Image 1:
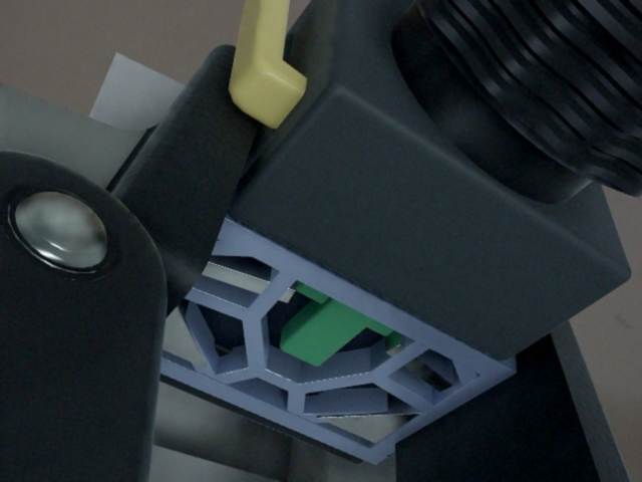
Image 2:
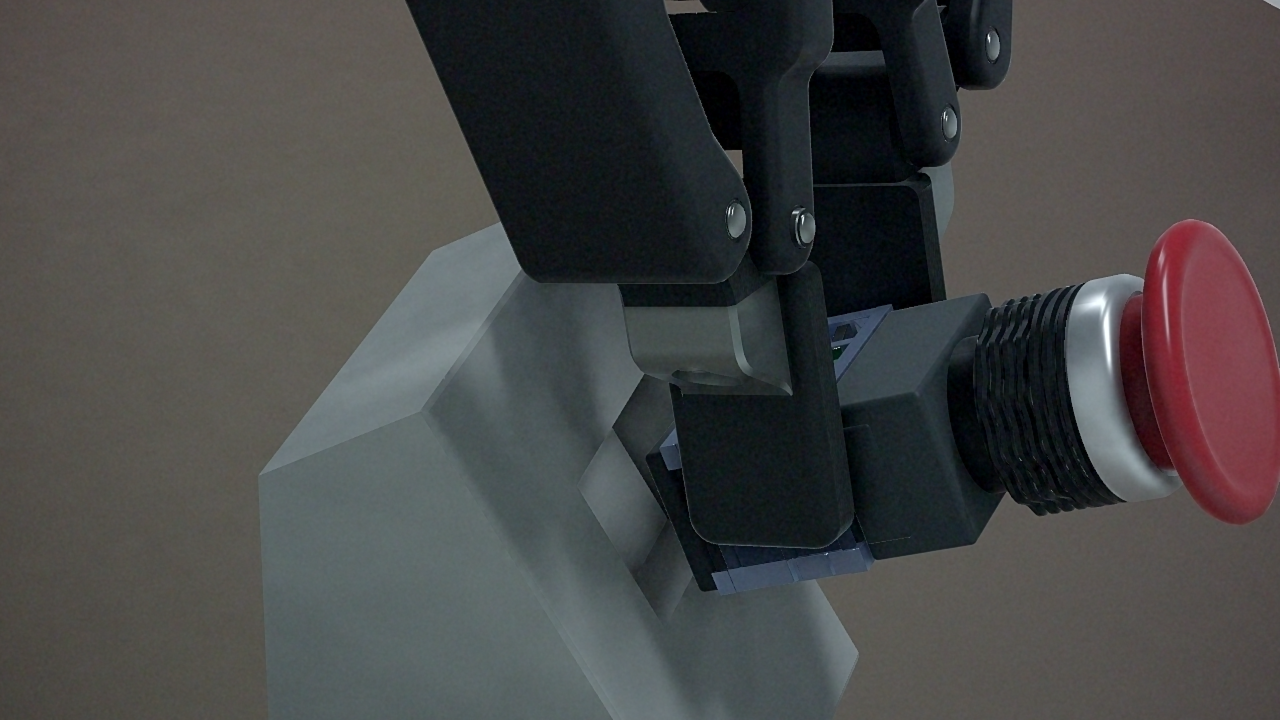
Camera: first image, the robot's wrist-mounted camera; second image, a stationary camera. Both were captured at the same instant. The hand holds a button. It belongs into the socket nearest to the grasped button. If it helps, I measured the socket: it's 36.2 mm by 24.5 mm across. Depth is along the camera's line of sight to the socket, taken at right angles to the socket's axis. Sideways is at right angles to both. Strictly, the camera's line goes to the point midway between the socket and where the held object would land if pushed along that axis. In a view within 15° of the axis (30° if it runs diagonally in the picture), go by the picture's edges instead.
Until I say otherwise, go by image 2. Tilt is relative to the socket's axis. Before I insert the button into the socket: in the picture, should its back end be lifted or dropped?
Lifted
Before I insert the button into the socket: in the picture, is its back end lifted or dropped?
Dropped
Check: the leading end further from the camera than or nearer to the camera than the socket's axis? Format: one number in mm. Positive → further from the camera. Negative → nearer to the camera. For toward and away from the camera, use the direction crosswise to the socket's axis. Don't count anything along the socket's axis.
0.1
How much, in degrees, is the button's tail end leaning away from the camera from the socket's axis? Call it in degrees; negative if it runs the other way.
-1
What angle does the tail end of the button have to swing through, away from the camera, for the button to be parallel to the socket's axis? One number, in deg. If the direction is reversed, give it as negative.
1
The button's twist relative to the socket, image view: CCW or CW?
CW
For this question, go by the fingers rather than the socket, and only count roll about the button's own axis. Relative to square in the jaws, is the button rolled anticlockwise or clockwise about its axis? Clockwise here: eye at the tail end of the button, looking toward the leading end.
anticlockwise
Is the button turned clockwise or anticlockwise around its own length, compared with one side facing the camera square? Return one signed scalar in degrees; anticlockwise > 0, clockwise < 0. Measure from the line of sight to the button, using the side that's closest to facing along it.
23
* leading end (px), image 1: [245, 337]
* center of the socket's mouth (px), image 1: [215, 367]
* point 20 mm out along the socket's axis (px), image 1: [286, 298]
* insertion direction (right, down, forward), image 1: [-0.50, 0.50, 0.71]
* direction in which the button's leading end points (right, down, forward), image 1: [-0.57, 0.57, 0.59]
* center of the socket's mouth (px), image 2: [659, 490]
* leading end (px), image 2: [716, 465]
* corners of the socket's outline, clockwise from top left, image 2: [653, 358], [735, 494], [664, 628], [576, 485]
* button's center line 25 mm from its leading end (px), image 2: [875, 436]
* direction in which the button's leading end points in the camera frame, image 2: [-0.85, 0.18, 0.49]
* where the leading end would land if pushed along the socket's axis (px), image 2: [658, 487]
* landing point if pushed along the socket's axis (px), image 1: [213, 369]
